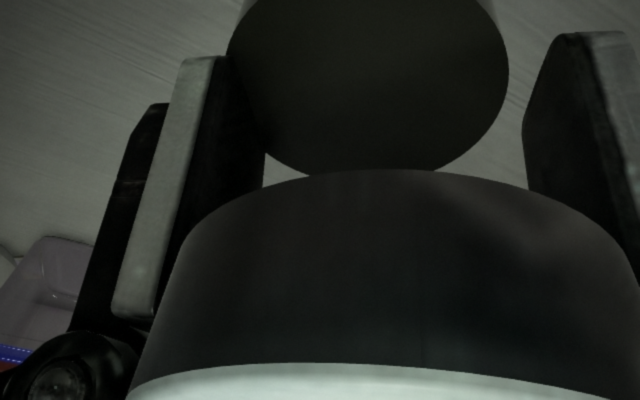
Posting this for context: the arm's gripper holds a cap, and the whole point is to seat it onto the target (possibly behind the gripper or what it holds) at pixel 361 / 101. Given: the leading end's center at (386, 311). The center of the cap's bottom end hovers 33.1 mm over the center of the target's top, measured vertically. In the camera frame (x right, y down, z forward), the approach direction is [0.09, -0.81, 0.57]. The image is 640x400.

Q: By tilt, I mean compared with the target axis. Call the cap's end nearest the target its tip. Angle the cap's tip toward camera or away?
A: toward

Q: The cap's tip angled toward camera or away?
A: away

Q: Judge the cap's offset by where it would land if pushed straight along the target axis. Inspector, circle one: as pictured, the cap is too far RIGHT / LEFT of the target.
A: Right

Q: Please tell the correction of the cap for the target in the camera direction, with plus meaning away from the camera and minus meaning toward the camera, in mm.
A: +3 mm

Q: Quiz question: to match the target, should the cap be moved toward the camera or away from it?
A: Away from it

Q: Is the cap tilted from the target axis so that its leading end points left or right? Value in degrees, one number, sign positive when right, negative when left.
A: +1

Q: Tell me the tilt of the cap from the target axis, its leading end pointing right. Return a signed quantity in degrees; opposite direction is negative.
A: +1
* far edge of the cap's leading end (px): (380, 377)
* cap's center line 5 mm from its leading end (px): (386, 363)
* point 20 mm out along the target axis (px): (355, 215)
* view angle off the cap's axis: 65°
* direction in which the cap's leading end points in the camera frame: [0.10, -0.78, 0.62]
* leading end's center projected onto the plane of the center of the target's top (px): (386, 84)
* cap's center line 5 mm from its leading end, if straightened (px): (386, 364)
